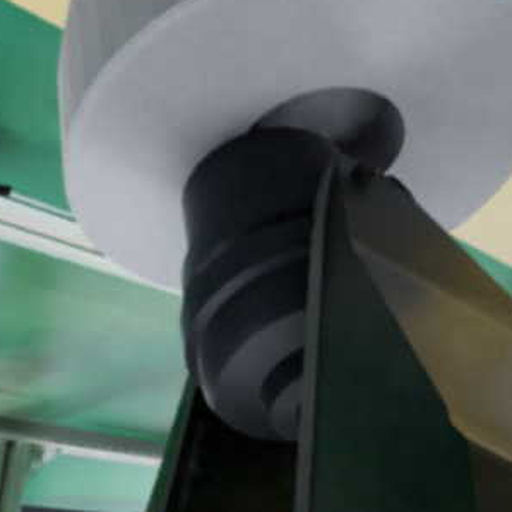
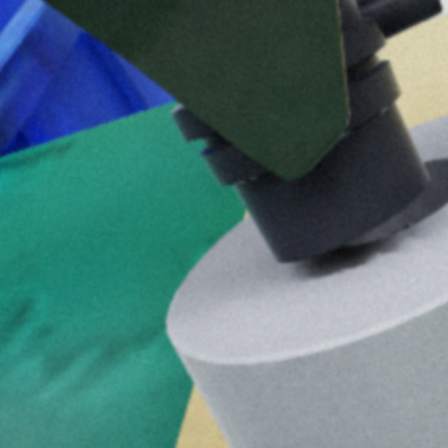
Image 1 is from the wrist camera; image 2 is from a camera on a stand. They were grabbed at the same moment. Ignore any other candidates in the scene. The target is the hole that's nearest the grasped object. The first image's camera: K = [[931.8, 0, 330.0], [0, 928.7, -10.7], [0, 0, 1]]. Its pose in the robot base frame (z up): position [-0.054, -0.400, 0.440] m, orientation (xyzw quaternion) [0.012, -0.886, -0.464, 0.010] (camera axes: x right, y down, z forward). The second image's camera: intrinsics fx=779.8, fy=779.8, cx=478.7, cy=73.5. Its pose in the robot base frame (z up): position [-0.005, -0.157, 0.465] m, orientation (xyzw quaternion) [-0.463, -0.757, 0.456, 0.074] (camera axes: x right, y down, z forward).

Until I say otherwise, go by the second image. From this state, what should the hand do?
Swing the grasped object's rear end 2.3° to the right and 5.7° toward the viewer, pivoting on its leading end. Move the grasped object 7.5 mm to the right and 8.1 mm away from the viewer. Then push it straight in.
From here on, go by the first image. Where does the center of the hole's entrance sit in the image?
(321, 150)
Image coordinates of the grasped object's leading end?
(266, 192)
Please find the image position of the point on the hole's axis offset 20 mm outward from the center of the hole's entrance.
(353, 246)
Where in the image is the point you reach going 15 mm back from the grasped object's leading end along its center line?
(286, 259)
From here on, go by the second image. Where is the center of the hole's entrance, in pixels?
(394, 199)
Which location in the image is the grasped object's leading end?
(353, 215)
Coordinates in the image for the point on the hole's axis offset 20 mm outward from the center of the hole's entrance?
(350, 100)
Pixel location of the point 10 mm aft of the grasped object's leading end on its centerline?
(326, 162)
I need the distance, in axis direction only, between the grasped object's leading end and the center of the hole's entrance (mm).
3.5
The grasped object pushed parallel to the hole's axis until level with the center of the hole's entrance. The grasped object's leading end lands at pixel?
(361, 233)
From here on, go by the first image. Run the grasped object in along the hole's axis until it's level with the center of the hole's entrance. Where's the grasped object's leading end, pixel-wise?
(261, 176)
